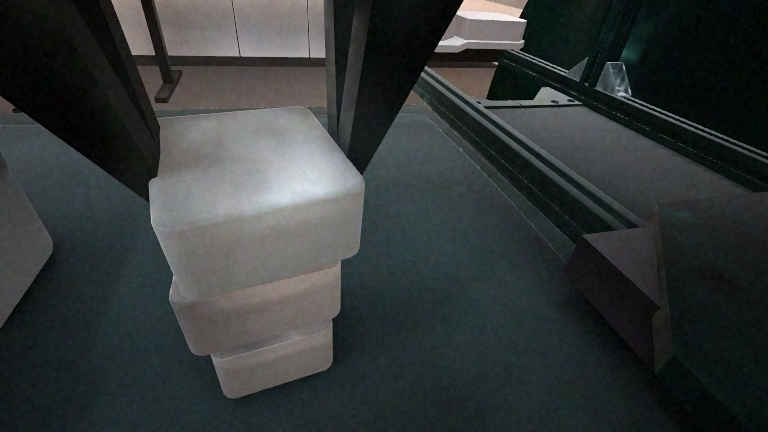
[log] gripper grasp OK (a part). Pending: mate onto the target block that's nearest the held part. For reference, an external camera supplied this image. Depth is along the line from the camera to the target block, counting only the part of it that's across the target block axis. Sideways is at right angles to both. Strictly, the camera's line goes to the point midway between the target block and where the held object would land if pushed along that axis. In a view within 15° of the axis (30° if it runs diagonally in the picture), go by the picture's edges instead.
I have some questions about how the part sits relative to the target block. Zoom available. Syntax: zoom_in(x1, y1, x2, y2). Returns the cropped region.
zoom_in(80, 20, 450, 390)
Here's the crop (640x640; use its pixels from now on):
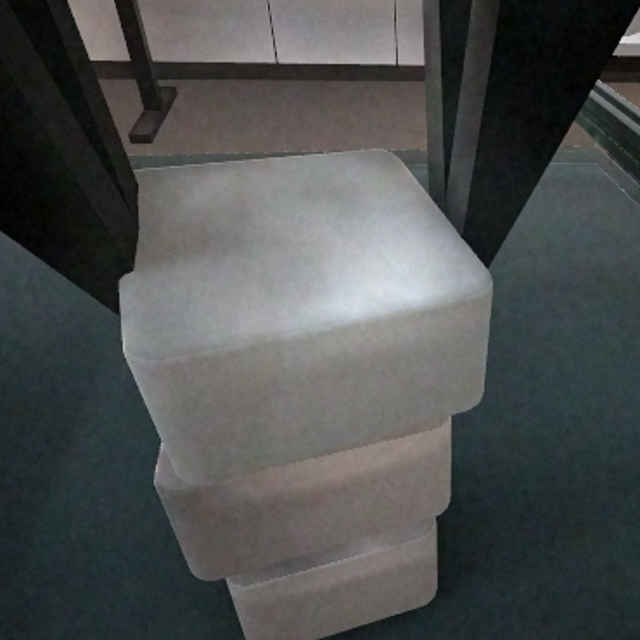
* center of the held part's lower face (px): (313, 348)
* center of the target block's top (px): (305, 369)
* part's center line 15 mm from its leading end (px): (300, 266)
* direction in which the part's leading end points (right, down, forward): [-0.10, 0.74, 0.66]
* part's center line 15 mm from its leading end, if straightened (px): (300, 260)
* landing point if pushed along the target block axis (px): (320, 388)
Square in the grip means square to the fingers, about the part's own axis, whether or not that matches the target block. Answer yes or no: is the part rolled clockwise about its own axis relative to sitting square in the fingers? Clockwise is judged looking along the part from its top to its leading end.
no
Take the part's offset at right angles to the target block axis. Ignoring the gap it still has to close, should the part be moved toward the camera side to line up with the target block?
No
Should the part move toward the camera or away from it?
away
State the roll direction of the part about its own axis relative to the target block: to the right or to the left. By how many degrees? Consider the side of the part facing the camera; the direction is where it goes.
6 deg right
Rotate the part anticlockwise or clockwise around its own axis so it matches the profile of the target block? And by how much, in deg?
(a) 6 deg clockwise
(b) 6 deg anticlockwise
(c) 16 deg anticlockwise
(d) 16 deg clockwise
a
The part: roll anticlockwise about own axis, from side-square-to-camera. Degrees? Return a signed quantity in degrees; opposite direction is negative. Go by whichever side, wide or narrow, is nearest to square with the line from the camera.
7
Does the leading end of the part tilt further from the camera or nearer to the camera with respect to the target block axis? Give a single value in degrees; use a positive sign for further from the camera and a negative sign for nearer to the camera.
6
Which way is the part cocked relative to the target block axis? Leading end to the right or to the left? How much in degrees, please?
1 deg right
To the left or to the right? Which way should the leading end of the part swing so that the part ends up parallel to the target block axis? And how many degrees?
1 deg left
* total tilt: 6 deg
